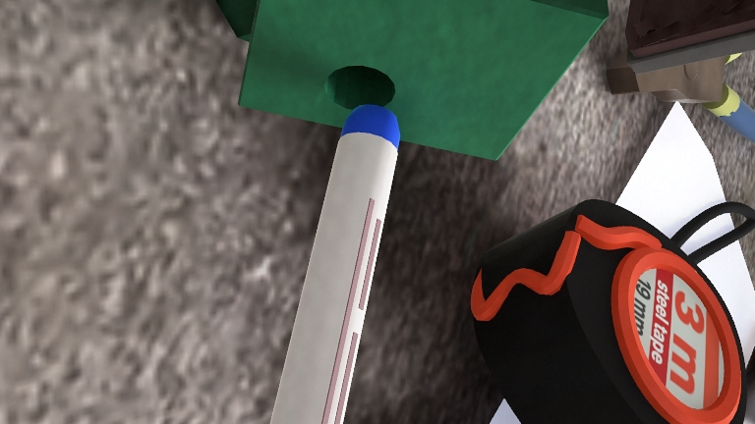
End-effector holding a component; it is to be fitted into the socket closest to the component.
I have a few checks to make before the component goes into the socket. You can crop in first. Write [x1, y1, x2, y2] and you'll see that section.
[230, 10, 570, 350]
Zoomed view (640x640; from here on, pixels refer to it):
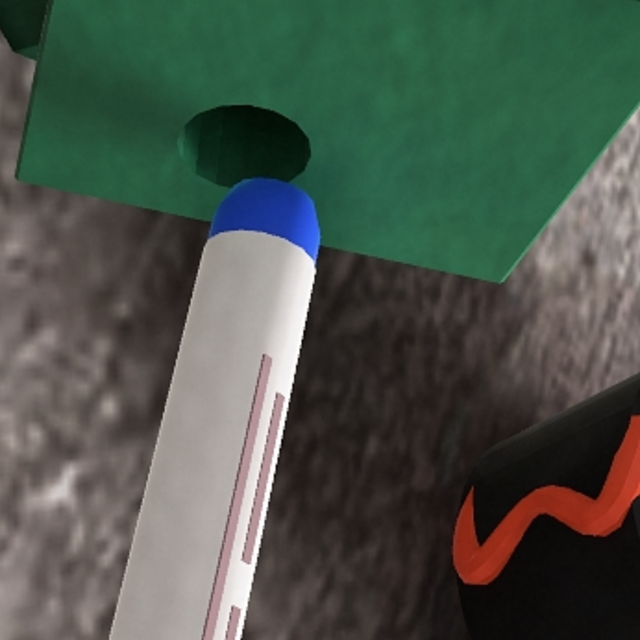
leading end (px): (275, 187)
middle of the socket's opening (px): (244, 149)
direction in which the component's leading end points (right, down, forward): [0.19, -0.90, 0.40]
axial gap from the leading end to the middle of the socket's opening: 2.9 mm
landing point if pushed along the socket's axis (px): (277, 165)
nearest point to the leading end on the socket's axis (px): (242, 171)
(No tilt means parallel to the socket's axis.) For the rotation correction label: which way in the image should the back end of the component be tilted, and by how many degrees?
Right, 7°
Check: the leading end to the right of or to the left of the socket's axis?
right
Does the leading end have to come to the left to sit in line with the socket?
yes
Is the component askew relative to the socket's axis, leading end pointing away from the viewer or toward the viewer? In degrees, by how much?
toward, 6 degrees
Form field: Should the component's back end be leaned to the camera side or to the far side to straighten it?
The back end should be leaned 6° to the camera side.
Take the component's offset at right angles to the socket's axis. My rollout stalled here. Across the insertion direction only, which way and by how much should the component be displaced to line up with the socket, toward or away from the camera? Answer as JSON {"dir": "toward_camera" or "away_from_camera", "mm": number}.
{"dir": "toward_camera", "mm": 2.1}
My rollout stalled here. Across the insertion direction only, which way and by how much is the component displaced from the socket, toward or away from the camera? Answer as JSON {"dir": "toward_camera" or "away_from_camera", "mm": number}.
{"dir": "away_from_camera", "mm": 2.1}
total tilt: 9 degrees
